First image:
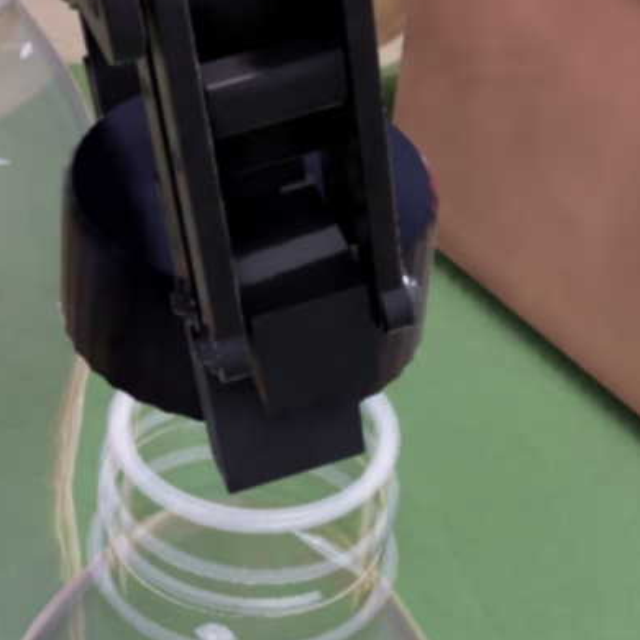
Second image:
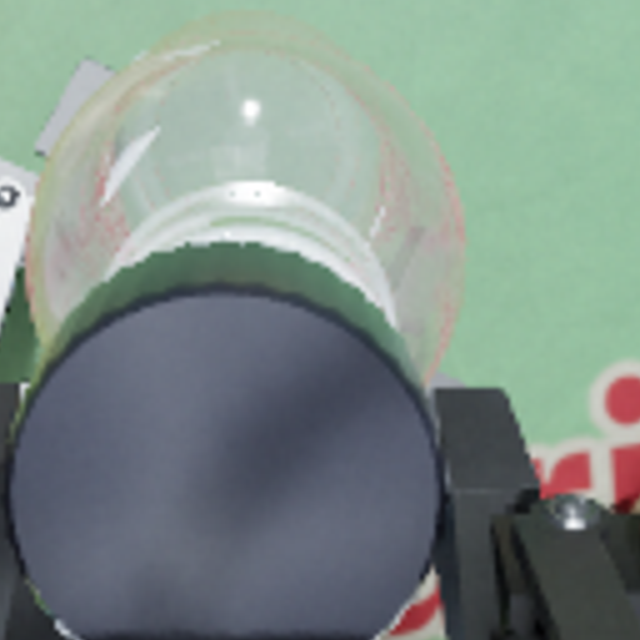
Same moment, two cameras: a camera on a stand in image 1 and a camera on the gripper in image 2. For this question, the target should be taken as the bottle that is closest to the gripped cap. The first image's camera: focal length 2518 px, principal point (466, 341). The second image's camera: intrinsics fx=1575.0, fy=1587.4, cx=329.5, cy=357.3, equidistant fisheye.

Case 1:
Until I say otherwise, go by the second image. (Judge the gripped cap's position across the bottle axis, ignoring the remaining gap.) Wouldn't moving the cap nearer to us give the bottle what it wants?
Yes
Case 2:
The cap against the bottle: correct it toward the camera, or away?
toward the camera
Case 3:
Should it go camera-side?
Yes.
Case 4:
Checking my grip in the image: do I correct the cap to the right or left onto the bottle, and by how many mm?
Right, 1.8 mm
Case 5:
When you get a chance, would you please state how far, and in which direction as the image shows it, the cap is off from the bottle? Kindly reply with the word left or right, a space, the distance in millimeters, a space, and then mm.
left 1.8 mm
